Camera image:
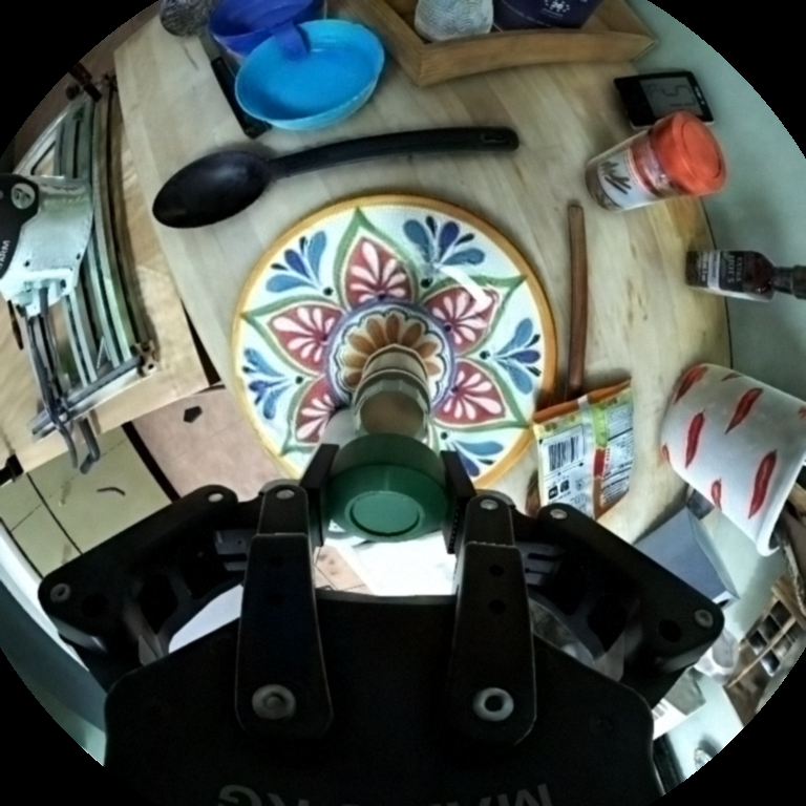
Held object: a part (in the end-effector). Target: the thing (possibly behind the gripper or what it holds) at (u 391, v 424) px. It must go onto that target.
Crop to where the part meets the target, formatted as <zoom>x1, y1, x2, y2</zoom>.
<zoom>270, 320, 530, 580</zoom>
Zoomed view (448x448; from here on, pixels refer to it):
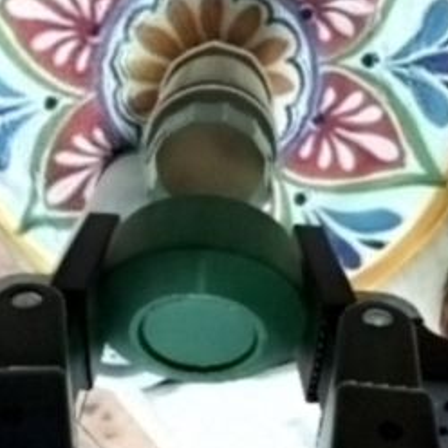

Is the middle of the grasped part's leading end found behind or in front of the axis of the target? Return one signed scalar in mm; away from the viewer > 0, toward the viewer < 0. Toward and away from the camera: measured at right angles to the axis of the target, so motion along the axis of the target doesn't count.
5

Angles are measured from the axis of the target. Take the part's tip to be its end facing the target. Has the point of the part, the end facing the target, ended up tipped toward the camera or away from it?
Toward the camera
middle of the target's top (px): (209, 179)
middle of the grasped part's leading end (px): (203, 269)
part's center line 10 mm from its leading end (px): (200, 305)
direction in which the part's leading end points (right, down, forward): [0.02, -0.53, 0.85]
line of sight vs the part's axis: 45°
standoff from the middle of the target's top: 36 mm
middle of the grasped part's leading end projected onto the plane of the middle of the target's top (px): (208, 197)
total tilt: 13°
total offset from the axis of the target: 5 mm
